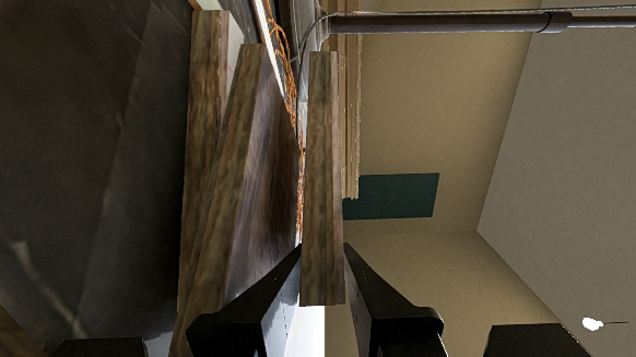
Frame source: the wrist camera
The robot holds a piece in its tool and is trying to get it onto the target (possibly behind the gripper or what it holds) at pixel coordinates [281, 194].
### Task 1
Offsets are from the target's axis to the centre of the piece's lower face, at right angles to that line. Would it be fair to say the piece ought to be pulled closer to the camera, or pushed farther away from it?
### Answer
pulled
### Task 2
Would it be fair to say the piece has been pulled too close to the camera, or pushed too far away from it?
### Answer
pushed
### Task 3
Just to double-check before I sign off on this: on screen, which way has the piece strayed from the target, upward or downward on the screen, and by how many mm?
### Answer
Upward, 12 mm
